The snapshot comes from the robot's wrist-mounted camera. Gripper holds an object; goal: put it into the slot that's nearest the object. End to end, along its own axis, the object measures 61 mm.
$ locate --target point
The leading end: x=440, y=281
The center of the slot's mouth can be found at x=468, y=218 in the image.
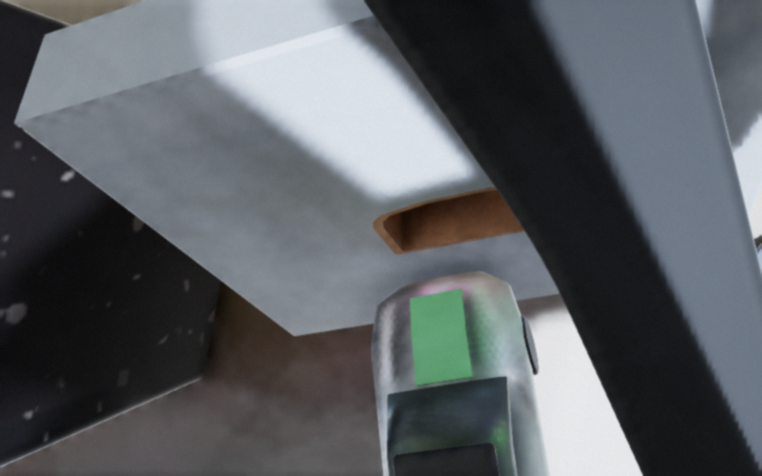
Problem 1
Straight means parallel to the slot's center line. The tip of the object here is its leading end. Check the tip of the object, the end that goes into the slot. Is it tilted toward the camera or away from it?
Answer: Toward the camera
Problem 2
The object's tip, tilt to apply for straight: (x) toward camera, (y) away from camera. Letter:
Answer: y
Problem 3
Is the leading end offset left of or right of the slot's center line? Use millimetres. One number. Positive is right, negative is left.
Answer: -5
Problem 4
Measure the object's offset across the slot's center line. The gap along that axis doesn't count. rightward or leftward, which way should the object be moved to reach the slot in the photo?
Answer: rightward
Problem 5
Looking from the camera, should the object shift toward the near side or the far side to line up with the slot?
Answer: Near side
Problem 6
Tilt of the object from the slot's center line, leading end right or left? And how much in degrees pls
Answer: 2 deg left
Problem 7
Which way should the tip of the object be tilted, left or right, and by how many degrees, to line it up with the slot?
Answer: Right, 2 degrees
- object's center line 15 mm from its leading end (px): x=453, y=371
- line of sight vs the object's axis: 68 deg
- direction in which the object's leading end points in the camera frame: [-0.08, -0.89, 0.45]
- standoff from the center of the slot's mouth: 5 mm
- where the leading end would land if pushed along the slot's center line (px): x=438, y=255
